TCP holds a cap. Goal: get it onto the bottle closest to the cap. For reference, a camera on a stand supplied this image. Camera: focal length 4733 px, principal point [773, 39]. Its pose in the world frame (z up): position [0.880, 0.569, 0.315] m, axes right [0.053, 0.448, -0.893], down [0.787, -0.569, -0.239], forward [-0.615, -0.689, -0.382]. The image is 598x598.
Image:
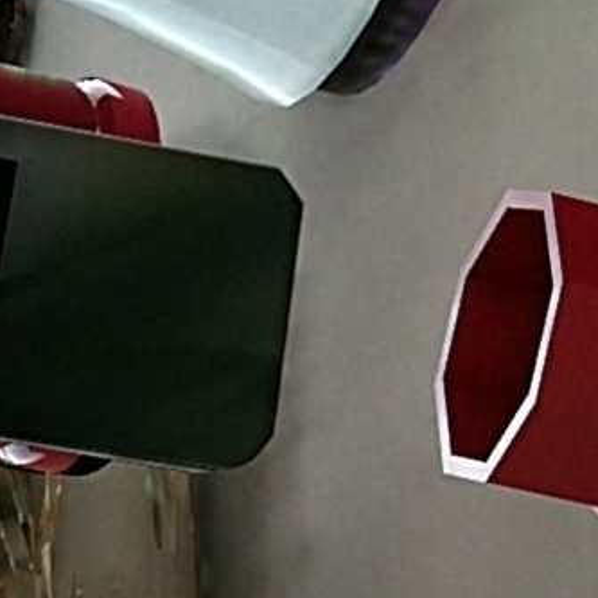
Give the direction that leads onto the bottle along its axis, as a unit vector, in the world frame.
[0.00, 0.00, -1.00]

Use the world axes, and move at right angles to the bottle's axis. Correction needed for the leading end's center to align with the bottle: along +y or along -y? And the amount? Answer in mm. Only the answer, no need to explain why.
+y, 4.4 mm

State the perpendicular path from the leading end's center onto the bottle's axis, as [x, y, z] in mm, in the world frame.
[-0.4, 4.4, 0.0]

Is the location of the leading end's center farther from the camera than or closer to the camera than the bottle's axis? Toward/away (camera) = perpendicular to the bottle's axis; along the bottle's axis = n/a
Farther

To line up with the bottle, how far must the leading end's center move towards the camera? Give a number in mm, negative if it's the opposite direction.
3.3

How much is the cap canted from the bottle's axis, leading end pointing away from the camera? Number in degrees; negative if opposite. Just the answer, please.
0

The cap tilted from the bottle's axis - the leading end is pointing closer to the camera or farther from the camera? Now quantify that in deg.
0 degrees

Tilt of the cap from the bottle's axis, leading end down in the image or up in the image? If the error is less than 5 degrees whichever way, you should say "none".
none
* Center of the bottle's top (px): [496, 333]
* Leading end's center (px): [93, 279]
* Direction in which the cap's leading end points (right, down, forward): [0.90, 0.22, 0.39]
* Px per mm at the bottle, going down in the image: 13.1
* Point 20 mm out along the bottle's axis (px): [252, 276]
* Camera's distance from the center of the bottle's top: 36.3 cm
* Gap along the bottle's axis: 30.9 mm
